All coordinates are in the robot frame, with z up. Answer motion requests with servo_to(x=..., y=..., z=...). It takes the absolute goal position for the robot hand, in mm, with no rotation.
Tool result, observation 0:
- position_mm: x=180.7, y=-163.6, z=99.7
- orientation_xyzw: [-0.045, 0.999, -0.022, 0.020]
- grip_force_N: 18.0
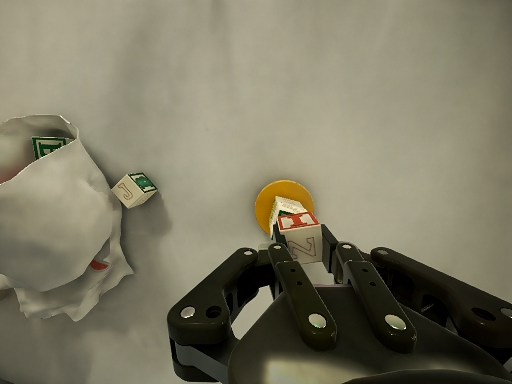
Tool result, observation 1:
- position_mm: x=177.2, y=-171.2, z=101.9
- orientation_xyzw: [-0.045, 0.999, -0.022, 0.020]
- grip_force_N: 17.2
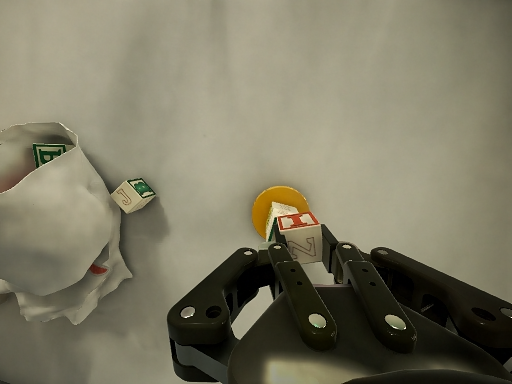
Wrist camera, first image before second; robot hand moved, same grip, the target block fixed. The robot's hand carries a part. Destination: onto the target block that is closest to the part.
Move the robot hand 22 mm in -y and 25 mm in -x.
servo_to(x=152.2, y=-193.2, z=101.9)

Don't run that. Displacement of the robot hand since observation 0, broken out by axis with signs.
x=-3.5, y=-7.6, z=2.2
